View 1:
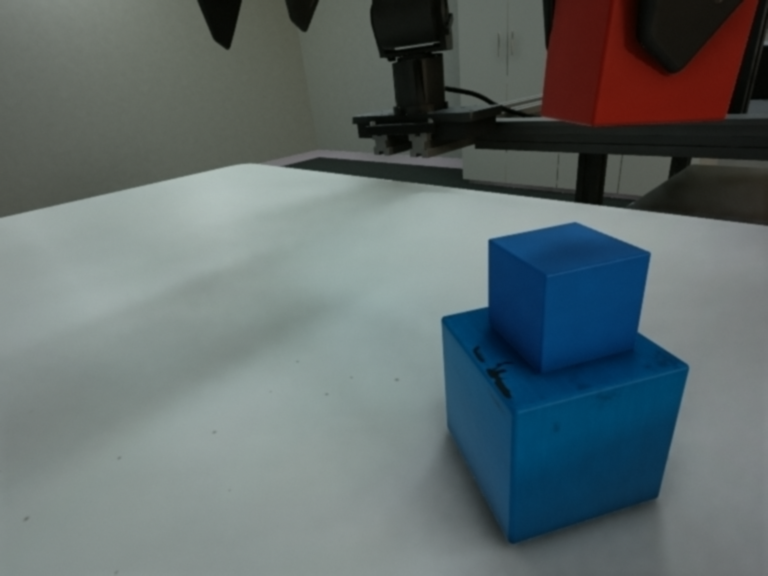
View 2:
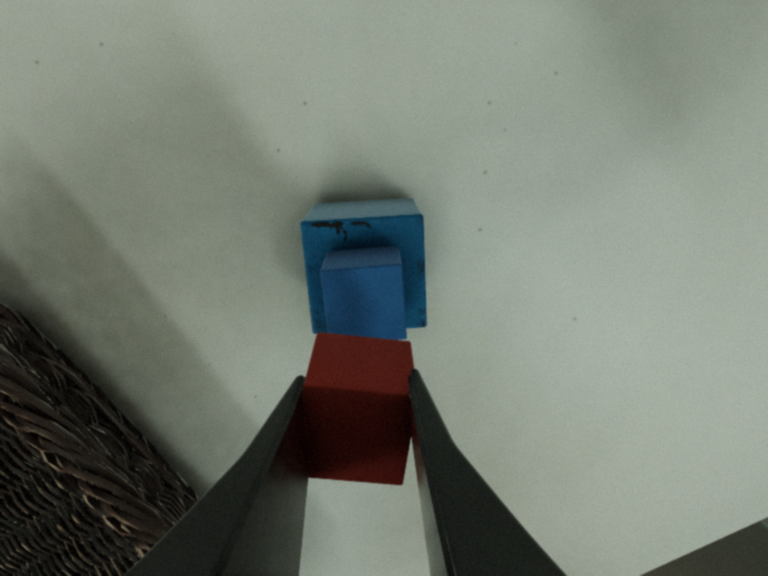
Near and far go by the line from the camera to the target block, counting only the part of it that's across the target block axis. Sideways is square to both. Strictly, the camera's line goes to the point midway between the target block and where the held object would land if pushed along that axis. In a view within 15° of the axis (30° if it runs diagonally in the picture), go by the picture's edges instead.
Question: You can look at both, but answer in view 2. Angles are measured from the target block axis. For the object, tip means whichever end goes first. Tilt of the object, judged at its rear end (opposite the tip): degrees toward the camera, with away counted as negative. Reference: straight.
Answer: -4°
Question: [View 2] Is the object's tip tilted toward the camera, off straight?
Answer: Yes.
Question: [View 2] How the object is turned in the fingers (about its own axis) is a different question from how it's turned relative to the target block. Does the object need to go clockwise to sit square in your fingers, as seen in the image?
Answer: No
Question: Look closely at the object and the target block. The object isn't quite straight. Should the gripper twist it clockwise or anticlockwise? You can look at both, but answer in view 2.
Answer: anticlockwise
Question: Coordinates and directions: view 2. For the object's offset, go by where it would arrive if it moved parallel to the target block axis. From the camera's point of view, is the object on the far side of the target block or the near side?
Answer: The far side
